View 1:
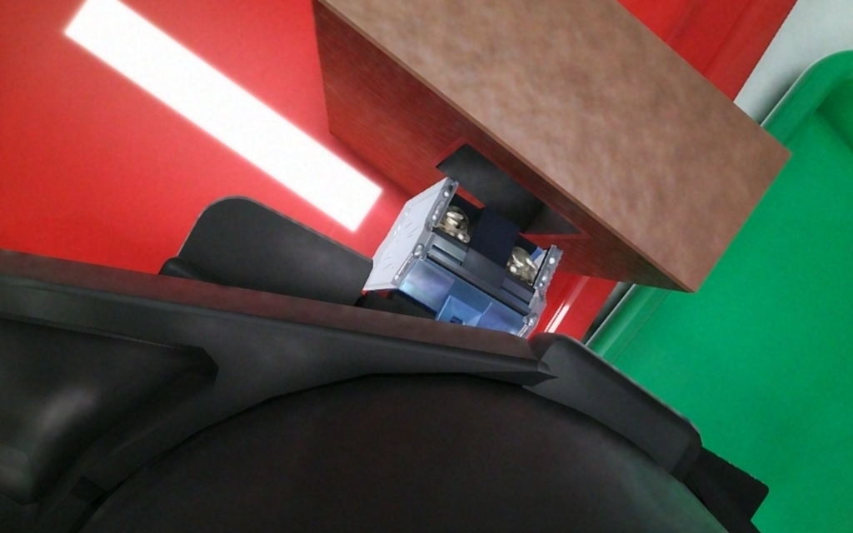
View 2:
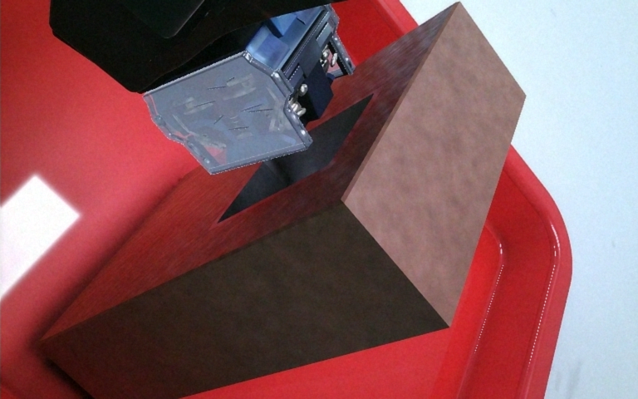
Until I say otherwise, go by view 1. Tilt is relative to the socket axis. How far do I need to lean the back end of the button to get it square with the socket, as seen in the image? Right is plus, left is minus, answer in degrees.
-8°
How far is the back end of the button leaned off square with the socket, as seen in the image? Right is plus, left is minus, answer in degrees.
8°
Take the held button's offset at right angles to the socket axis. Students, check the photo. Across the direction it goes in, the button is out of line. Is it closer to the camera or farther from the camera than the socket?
Closer
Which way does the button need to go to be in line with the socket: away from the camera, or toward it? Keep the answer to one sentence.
It needs to go away from the camera.
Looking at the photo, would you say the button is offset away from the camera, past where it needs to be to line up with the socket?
No
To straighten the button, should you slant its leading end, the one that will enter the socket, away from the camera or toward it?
toward
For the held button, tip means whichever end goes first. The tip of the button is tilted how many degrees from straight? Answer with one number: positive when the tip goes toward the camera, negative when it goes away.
-9°
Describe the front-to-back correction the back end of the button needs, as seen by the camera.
Leaning away from the camera
